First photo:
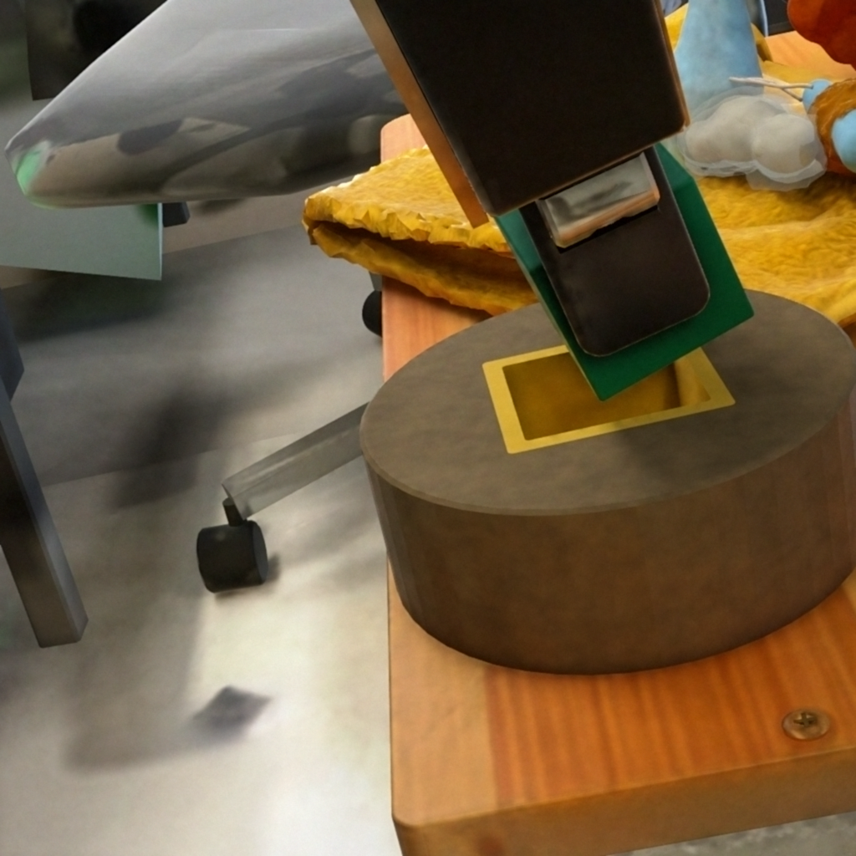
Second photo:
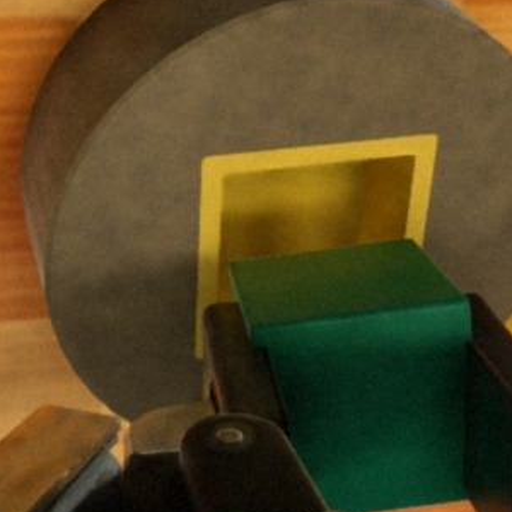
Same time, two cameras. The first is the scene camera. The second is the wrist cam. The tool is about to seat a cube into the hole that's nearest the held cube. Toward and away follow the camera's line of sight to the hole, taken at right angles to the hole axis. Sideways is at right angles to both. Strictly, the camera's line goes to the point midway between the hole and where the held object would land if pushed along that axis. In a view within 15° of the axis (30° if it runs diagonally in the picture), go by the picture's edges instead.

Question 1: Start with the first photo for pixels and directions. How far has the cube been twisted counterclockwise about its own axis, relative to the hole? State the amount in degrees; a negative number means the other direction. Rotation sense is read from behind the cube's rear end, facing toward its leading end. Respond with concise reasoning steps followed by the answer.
Across its leading end, its midline runs from (575, 361) to (723, 276)
Matched to the hole, that would run from (573, 357) to (726, 280)
So it's rolled about 5° counterclockwise
Answer: 5
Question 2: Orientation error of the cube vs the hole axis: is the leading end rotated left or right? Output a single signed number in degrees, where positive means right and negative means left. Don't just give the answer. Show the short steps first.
Leading end at (648, 319)
10 mm back along its center line: (627, 276)
If it were straight, that would be at (640, 266)
The difference has a component of 15.3 px left
At about 5.97 px/mm, that's 15.3 / 5.97 = 2.6 mm
Its rear end leans asin(2.6 / 10) = 15° that way, so its leading end points right
Answer: 15
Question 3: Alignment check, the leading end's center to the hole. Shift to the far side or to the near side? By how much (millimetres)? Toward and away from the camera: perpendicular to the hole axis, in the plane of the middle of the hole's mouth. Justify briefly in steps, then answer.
The first photo: leading end at (648, 319), hole at (600, 382)
The second photo: leading end at (328, 336), hole at (313, 249)
Let g be the gap along the axis, d the offset away from the first photo's camera, and s the offset to the right in the first photo
s ≈ 9.9 mm
In the first photo it looks 9.3 mm out along the axis: 0.9 g + 0.43 d - 0.01 s = 9.3
In the second photo it looks -5.2 mm across the axis (right is positive): 0.79 d - 0.62 s = -5.2
Solving: g = 9.9 mm, d = 1.2 mm
Answer: Near side, 1.2 mm
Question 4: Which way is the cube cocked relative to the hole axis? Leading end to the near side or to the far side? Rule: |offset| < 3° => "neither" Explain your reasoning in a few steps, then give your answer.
If it were straight, the cube would be seen about 67° from end-on
It's seen about 55° from end-on
Its rear end leans 67 - 55 = 12° to the near side, so its leading end points to the far side
Answer: Far side
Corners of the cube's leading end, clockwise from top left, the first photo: (550, 322), (692, 240), (757, 316), (601, 405)
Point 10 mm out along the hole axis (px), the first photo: (592, 330)
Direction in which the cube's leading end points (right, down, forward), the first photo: [0.45, 0.69, 0.57]
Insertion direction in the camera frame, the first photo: [0.20, 0.88, 0.44]
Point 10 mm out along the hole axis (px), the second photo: (335, 284)
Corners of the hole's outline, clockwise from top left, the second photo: (222, 174), (416, 154), (394, 316), (215, 340)
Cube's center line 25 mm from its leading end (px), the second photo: (362, 402)
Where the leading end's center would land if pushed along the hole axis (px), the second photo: (307, 300)
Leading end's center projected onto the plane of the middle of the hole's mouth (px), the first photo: (656, 370)
